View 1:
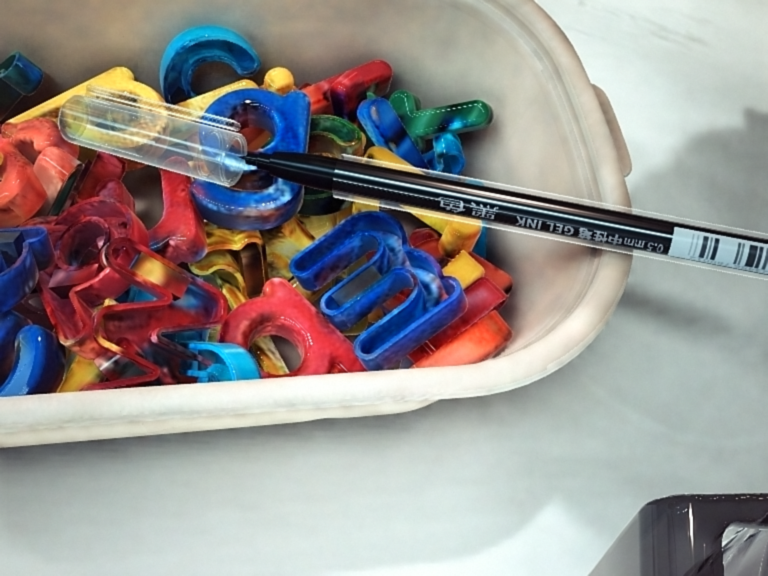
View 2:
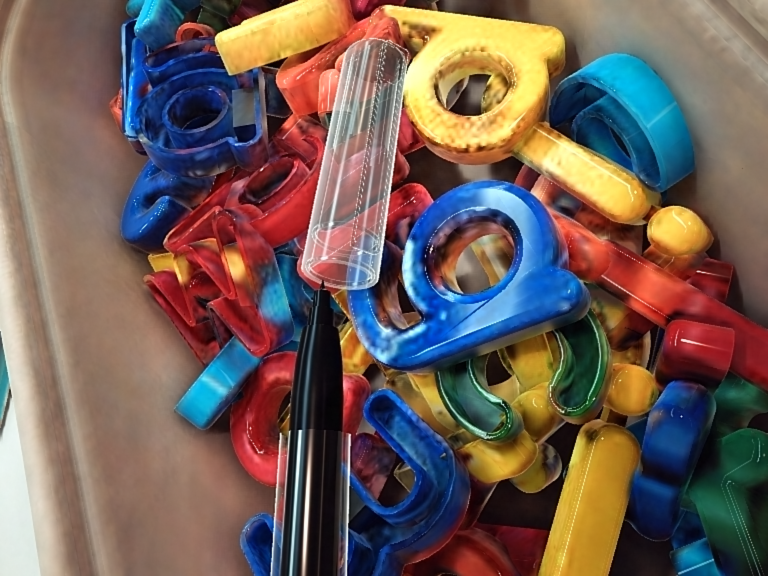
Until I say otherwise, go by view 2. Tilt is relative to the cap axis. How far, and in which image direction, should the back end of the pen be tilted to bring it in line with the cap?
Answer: 7° to the left
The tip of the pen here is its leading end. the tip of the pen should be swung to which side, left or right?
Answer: right
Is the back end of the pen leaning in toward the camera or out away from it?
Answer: toward
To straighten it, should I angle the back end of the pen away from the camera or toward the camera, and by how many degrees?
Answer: Away from the camera, 2 degrees
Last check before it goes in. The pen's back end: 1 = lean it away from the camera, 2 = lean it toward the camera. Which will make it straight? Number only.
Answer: 1
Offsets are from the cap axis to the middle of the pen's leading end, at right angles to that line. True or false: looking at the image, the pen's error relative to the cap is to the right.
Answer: False
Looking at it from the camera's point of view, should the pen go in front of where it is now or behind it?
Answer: behind
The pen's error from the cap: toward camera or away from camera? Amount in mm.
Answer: Toward camera, 1.5 mm.
